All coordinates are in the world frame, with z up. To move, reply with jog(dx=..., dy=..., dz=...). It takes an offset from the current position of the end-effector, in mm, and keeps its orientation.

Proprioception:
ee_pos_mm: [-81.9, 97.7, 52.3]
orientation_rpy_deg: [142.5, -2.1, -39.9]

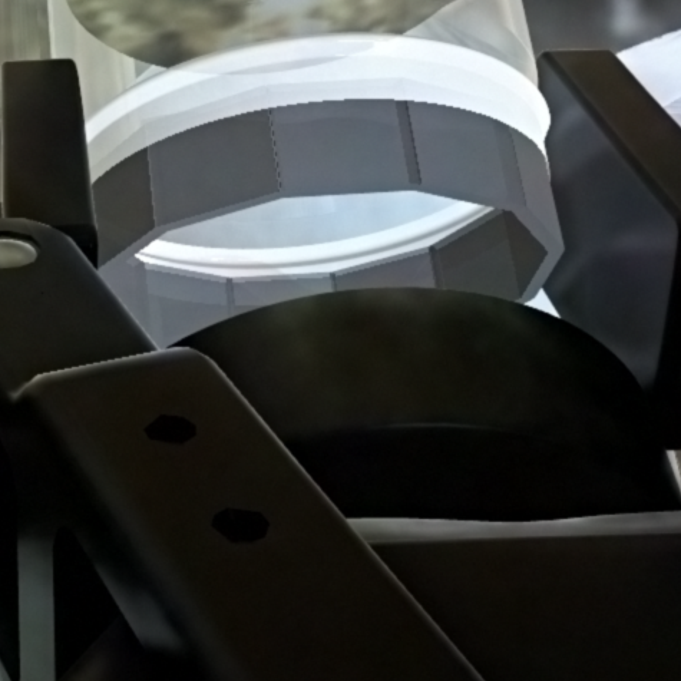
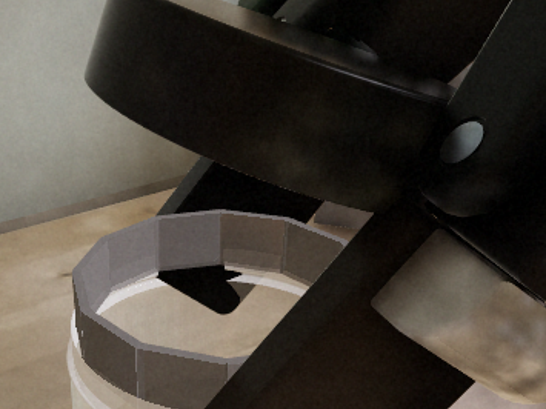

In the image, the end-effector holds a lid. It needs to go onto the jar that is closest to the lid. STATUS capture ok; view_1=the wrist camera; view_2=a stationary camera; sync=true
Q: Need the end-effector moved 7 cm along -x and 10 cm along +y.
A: jog(dx=-70.0, dy=100.0, dz=0.0)
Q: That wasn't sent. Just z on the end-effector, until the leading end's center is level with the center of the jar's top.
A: jog(dx=0.0, dy=0.0, dz=-20.2)
